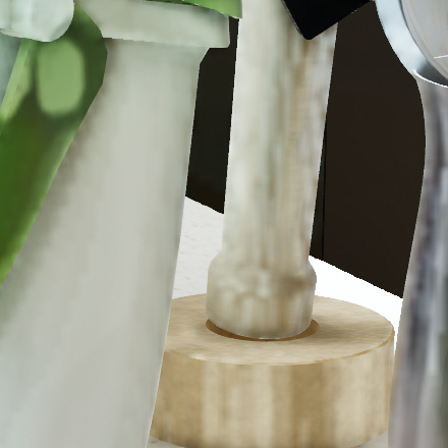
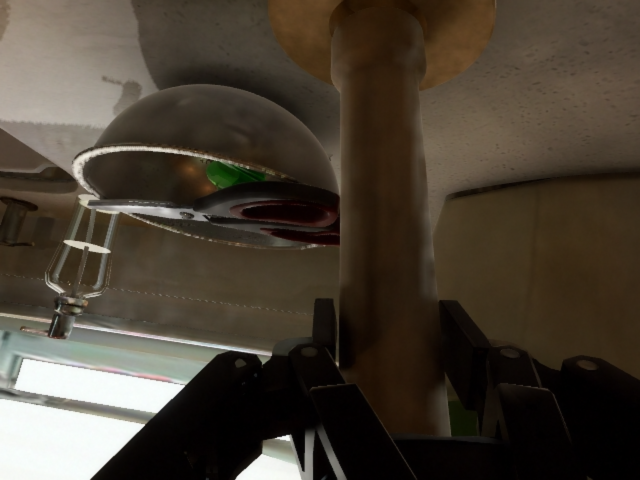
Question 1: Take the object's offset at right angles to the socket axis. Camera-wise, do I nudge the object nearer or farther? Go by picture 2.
nearer
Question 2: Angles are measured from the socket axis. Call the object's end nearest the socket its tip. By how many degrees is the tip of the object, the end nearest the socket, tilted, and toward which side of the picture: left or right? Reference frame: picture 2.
8° to the left
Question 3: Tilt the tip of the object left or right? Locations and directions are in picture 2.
Right
